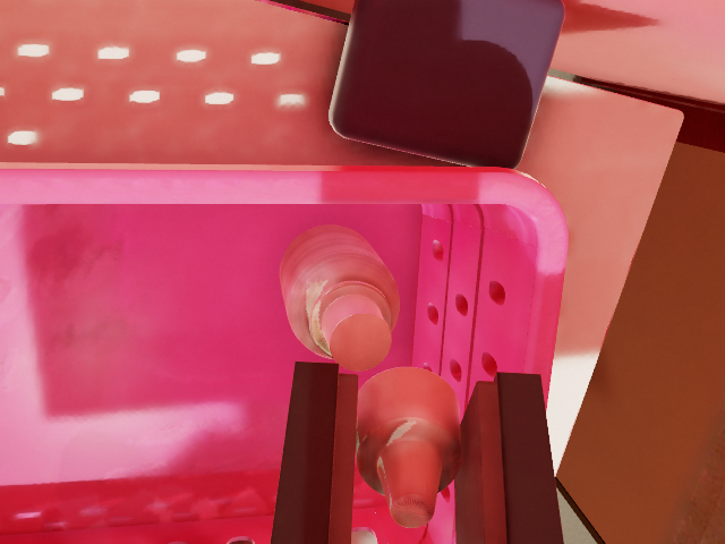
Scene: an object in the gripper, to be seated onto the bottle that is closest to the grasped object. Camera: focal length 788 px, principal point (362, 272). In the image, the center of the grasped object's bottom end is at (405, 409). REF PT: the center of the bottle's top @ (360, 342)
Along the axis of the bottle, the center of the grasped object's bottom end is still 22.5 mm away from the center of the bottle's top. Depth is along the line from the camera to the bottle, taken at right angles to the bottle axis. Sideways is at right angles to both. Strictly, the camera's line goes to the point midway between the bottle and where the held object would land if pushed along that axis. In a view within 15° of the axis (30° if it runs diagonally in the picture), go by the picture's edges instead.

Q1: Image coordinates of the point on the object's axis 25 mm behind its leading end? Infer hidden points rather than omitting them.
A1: (412, 510)

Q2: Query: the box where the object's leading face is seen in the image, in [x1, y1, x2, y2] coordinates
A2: [352, 365, 458, 451]

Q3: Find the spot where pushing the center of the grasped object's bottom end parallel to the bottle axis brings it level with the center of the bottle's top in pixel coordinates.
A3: (379, 356)

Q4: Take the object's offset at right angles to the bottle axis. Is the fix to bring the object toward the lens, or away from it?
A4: Toward the lens, 4.7 mm.

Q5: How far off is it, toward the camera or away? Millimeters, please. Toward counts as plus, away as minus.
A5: -4.7 mm

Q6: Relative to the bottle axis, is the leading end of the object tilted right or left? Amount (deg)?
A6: Right, 13.4°

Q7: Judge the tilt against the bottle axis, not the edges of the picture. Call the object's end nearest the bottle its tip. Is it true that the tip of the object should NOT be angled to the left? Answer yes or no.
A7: no

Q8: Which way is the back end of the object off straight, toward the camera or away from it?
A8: Away from the camera, by 2.9°.

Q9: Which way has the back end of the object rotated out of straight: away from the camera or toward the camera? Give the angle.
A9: Away from the camera, 2.9°

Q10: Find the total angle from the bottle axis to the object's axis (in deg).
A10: 13.8°
